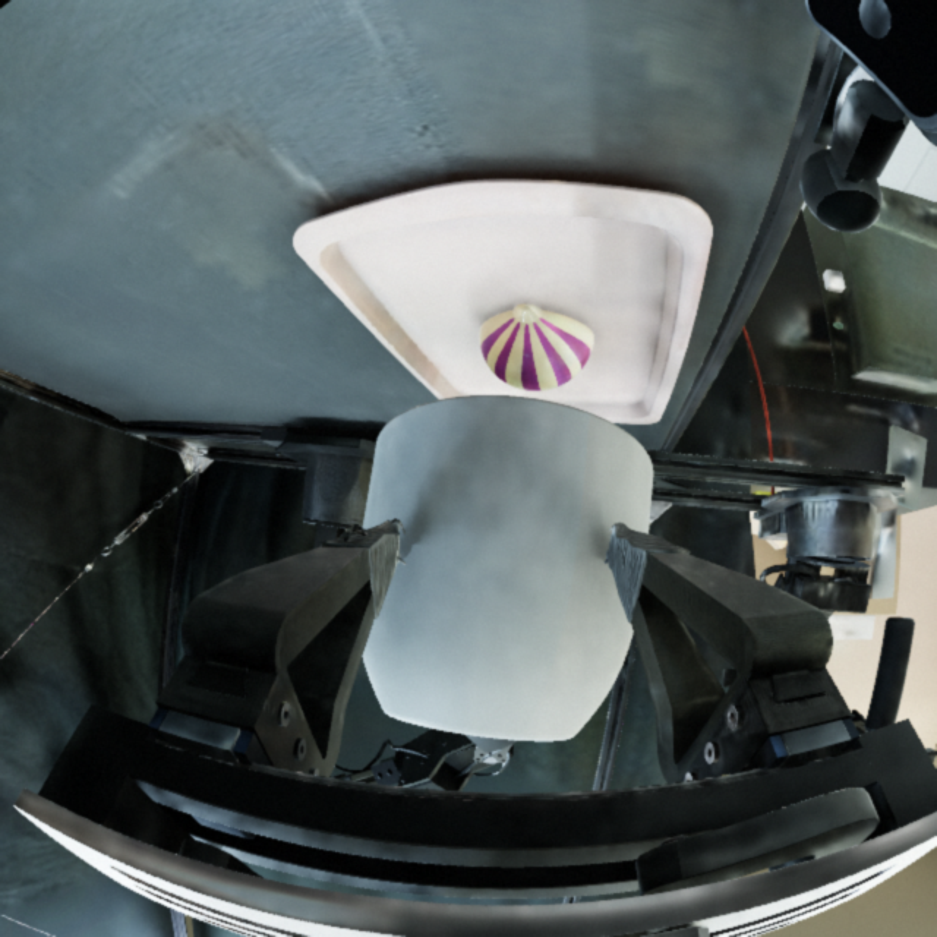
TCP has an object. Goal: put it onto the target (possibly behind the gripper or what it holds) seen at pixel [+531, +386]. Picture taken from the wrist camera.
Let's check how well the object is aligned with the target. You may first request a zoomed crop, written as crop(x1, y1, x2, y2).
crop(350, 250, 740, 640)
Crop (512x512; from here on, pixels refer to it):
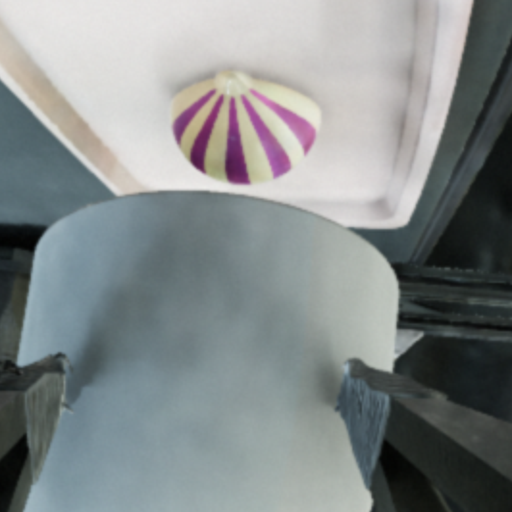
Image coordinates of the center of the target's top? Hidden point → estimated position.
[238, 179]
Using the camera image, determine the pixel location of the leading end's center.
[214, 290]
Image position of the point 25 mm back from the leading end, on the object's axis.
[206, 359]
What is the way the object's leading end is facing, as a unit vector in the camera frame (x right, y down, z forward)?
[0.14, -0.89, 0.43]
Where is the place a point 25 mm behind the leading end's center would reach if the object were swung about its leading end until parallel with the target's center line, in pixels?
[206, 363]
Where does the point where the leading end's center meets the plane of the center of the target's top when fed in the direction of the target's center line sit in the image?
[227, 178]
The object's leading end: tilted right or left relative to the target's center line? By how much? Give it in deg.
0°
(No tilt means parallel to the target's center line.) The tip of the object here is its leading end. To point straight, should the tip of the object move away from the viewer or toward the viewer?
toward
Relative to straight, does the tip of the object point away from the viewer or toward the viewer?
away
